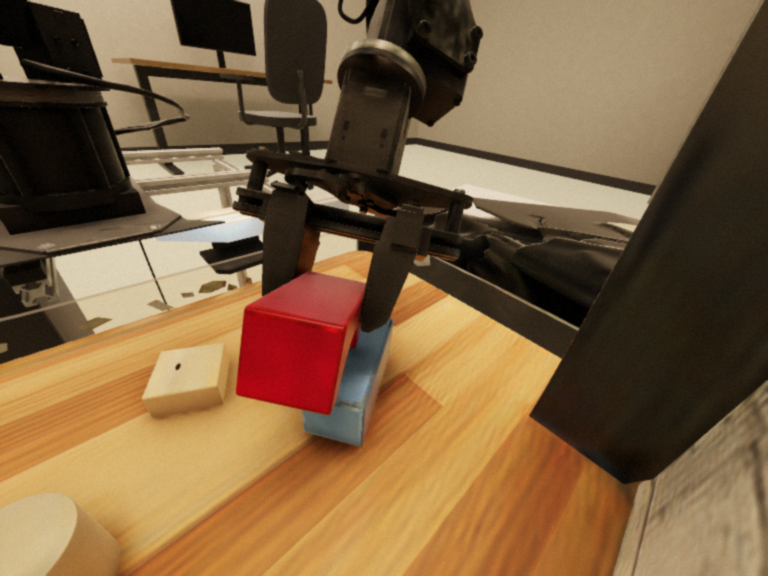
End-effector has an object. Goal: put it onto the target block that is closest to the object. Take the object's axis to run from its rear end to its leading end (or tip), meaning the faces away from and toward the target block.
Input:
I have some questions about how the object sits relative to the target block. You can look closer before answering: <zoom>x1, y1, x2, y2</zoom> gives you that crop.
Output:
<zoom>60, 116, 520, 576</zoom>
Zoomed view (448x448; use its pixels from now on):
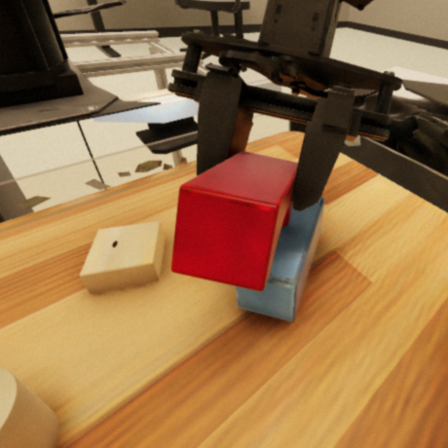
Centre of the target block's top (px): (286, 226)
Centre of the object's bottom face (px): (244, 240)
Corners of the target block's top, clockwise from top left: (278, 186), (325, 196), (296, 284), (232, 268)
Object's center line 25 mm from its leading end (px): (254, 182)
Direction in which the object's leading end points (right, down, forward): [-0.20, 0.95, 0.23]
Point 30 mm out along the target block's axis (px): (287, 176)
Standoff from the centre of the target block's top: 12.5 mm
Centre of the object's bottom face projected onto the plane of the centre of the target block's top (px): (246, 260)
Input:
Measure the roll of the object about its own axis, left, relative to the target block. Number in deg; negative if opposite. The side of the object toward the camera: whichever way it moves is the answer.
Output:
-7
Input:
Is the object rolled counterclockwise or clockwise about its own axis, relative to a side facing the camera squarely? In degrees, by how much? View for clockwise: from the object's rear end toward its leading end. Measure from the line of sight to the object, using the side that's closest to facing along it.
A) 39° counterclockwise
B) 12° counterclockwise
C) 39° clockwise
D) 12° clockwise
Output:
D
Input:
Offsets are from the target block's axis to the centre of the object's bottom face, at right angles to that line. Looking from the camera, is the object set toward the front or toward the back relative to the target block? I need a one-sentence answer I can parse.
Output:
It is set toward the front.
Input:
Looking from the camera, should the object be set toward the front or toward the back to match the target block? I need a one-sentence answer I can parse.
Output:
It should be set toward the back.
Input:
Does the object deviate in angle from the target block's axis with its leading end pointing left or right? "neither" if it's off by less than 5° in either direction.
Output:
Left
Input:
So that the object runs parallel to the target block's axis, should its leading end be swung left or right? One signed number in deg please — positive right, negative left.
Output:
10
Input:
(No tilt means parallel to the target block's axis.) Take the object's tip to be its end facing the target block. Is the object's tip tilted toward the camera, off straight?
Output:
Yes.
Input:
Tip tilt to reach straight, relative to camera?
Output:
18° away from the camera.
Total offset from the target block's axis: 26.5 mm
